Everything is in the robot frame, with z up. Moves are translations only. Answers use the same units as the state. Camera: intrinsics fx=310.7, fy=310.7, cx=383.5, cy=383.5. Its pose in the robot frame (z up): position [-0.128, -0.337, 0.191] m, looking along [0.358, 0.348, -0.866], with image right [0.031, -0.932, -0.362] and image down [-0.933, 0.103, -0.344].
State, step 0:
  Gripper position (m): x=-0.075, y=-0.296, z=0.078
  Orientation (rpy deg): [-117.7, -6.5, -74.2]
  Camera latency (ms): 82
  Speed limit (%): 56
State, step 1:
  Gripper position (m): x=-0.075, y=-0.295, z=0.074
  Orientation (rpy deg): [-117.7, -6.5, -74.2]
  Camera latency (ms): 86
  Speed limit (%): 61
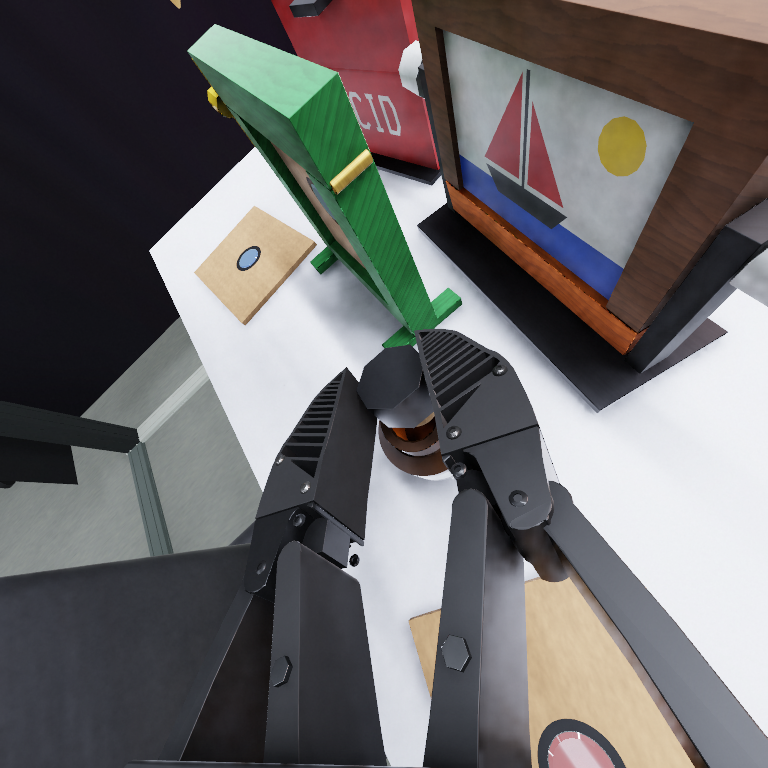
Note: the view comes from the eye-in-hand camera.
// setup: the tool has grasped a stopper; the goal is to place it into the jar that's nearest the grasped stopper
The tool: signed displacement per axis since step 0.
x=0.000, y=0.001, z=-0.004
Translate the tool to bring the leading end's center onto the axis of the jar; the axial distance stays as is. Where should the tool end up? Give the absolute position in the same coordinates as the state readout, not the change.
x=-0.078, y=-0.290, z=0.074
